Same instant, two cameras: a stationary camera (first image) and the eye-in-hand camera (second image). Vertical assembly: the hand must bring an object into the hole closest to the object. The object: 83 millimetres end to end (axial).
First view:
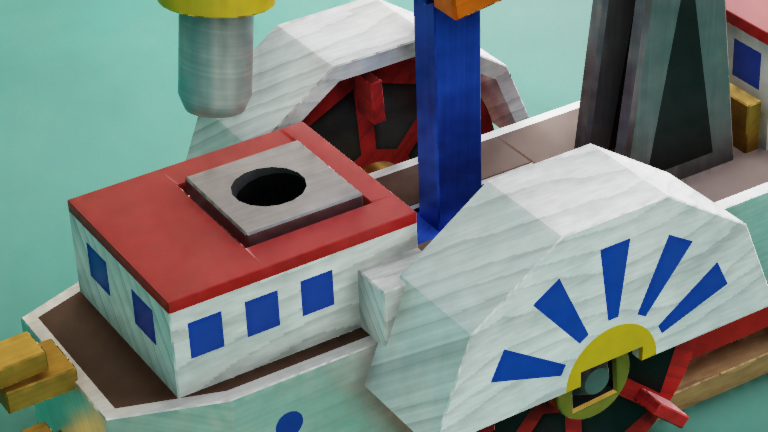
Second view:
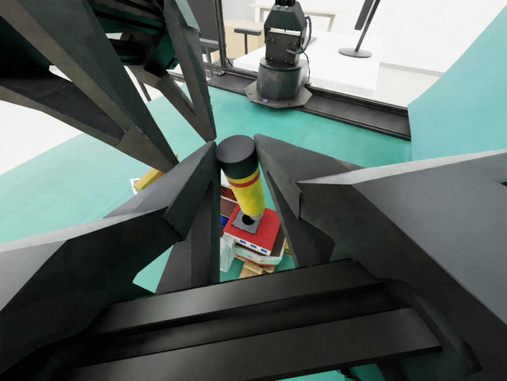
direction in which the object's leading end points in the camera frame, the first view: [-0.05, 0.92, 0.38]
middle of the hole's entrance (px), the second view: (248,218)
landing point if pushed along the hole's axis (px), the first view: (223,196)
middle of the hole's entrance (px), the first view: (268,186)
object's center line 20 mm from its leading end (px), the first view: (216,6)
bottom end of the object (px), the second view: (256,214)
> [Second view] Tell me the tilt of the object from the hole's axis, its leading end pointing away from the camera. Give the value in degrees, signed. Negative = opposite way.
2
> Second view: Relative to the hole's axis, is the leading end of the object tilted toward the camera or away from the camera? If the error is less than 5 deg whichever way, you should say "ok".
ok
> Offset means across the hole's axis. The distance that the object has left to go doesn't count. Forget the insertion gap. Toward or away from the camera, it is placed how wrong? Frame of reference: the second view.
Too much toward the camera
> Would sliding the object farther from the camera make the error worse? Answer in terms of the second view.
No
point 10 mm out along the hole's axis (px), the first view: (265,142)
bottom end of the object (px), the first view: (214,107)
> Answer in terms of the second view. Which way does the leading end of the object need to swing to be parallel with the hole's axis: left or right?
left
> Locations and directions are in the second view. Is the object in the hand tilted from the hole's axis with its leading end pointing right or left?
right
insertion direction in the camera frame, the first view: [0.04, 0.85, 0.53]
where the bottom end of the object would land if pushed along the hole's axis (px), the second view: (255,223)
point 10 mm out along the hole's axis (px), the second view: (248,214)
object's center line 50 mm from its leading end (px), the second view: (246,184)
